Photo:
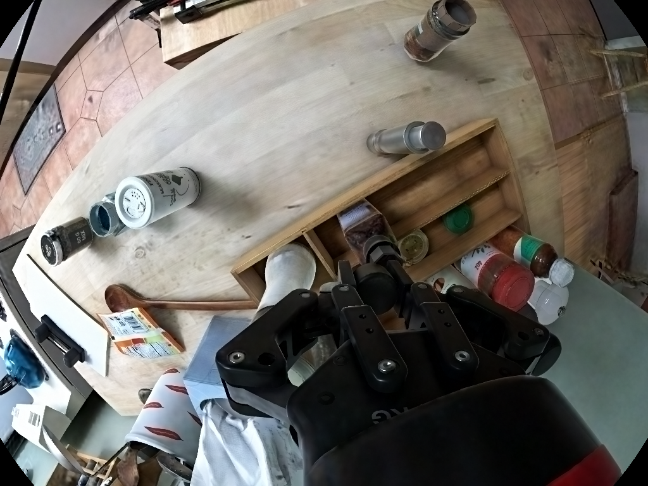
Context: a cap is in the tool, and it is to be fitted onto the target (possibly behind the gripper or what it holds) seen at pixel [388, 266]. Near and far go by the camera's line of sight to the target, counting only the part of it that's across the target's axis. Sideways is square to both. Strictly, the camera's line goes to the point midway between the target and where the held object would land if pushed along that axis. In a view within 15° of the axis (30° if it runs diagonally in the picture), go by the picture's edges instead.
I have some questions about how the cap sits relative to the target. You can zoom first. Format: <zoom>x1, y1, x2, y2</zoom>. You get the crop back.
<zoom>310, 190, 450, 330</zoom>
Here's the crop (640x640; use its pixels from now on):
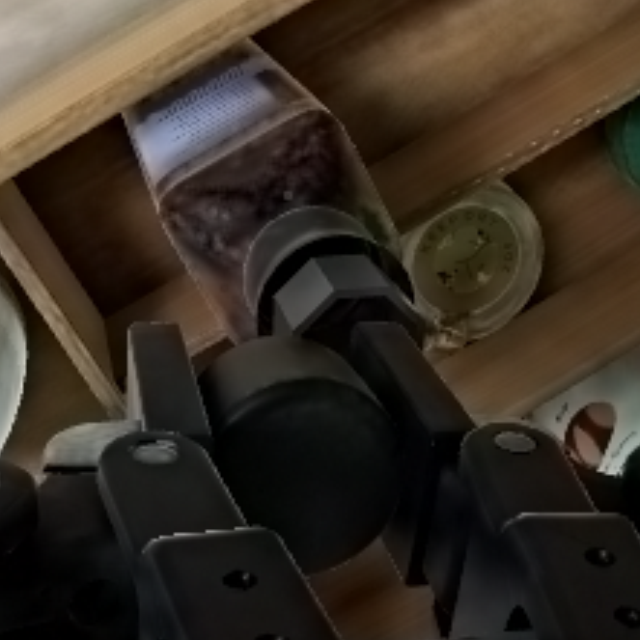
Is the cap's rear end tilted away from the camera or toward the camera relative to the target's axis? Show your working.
Leading end at (274, 428)
10 mm back along its center line: (289, 458)
If it were straight, that would be at (289, 464)
The difference has a component of 5.6 px toward the camera
At about 6.52 px/mm, that's 5.6 / 6.52 = 0.9 mm
Its rear end leans asin(0.9 / 10) = 5° that way, so its leading end points away from the camera
=> toward
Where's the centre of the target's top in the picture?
(359, 352)
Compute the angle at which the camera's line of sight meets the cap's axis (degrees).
26°
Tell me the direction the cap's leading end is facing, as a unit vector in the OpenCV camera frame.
[-0.03, -0.24, 0.97]
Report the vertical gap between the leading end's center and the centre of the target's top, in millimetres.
16.6 mm
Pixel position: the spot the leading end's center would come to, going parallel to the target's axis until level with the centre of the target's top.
(252, 375)
